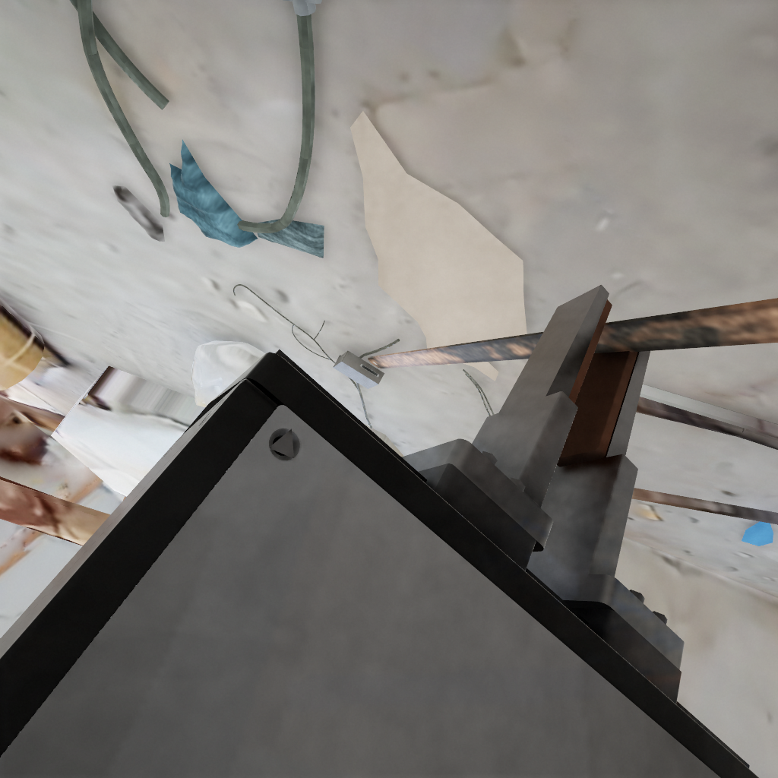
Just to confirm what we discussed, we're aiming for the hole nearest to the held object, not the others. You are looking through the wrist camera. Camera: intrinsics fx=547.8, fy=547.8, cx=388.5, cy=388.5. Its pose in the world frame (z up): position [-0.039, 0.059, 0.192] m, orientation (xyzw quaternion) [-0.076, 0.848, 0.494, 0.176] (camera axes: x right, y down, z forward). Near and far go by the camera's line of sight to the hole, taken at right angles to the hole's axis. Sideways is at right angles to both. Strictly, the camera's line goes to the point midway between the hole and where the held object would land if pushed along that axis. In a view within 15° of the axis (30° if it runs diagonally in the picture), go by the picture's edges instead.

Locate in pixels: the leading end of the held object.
[372, 363]
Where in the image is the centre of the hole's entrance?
[369, 370]
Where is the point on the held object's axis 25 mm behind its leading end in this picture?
[383, 361]
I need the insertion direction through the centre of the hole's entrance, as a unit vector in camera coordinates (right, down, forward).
[-0.31, 0.11, 0.95]
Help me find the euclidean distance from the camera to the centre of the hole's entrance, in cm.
38.8 cm
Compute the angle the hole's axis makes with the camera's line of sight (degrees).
18
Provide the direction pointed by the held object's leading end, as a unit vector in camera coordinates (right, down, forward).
[-0.31, -0.02, 0.95]
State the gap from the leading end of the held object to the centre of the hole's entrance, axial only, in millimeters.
2.9
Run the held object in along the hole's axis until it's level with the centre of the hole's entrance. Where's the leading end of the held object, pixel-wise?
[371, 363]
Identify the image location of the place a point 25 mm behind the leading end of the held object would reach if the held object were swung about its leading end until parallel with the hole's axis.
[382, 357]
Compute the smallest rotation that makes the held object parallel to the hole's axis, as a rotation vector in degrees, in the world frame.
[6, -2, 4]
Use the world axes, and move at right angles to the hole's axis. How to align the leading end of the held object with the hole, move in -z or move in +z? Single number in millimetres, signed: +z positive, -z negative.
4.8
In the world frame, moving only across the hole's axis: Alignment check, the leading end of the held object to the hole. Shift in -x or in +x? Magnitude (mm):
0.7 mm -x
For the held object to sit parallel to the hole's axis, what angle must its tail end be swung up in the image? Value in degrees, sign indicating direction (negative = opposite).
7
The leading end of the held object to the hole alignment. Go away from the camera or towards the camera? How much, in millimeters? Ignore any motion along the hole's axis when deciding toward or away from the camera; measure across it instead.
3.5 mm towards
